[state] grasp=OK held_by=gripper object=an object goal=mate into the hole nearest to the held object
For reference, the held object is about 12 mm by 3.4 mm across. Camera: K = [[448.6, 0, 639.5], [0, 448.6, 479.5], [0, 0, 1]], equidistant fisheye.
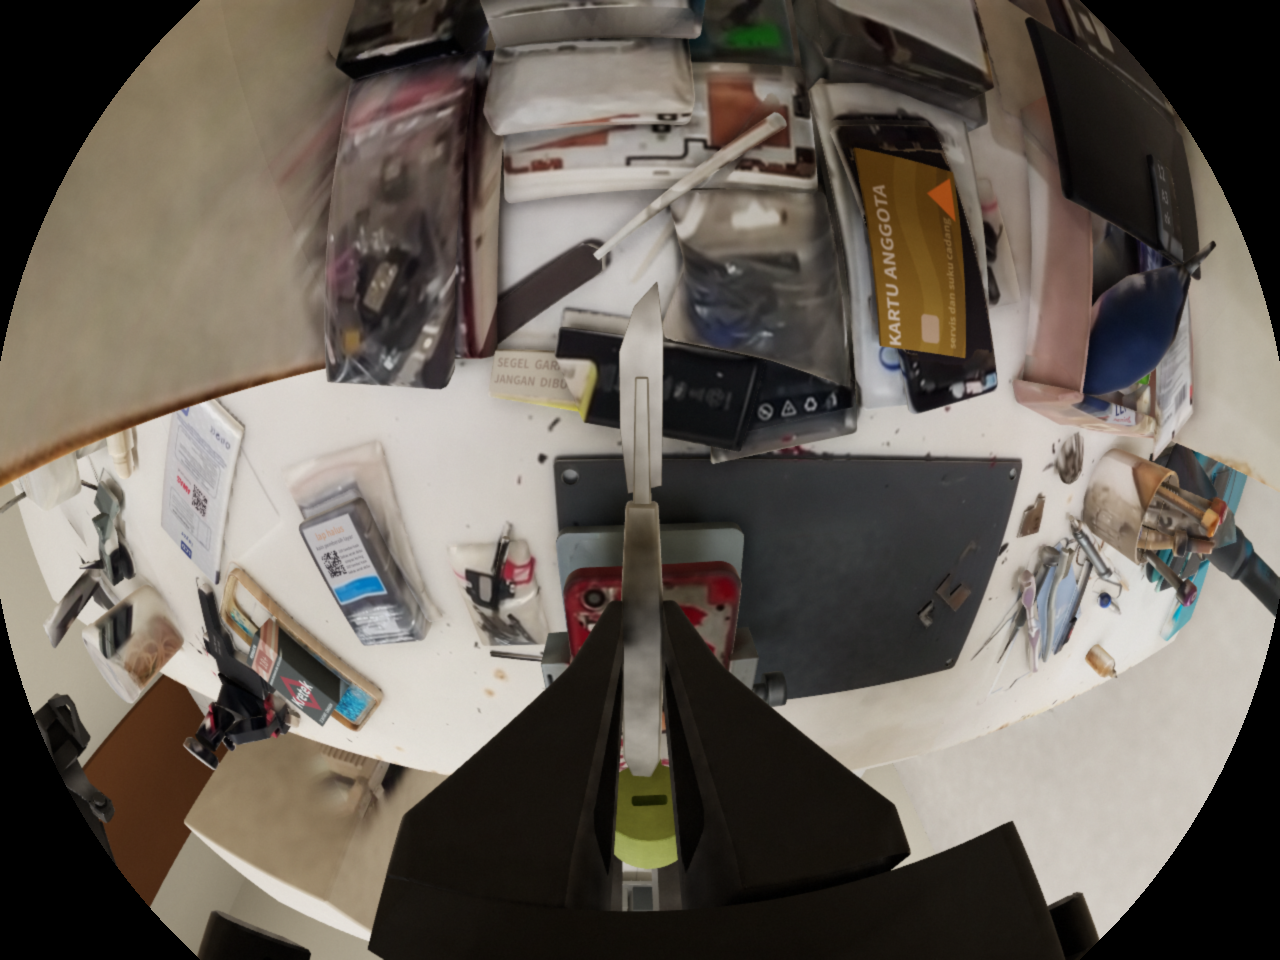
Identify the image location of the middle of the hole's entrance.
(649, 800)

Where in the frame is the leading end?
(642, 773)

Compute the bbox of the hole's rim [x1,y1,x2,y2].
[631, 794, 667, 806]

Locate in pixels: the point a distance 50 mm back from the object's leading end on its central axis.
(641, 673)

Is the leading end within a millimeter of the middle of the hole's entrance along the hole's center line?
no

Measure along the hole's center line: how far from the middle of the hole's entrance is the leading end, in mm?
20 mm

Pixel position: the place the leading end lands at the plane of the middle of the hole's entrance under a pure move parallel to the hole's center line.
(642, 800)

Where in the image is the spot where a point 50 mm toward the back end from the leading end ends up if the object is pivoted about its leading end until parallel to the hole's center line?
(640, 675)

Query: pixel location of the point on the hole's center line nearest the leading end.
(649, 773)

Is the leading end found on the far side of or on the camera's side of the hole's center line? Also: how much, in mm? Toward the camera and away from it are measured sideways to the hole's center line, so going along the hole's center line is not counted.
0 mm

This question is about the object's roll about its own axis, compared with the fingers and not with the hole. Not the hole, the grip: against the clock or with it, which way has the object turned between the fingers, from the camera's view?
with

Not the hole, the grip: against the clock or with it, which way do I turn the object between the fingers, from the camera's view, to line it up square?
against

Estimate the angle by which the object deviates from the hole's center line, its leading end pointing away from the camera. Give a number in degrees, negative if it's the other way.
-1

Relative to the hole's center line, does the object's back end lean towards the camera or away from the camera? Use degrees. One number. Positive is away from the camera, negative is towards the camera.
1

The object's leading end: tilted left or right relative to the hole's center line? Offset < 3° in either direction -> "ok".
ok
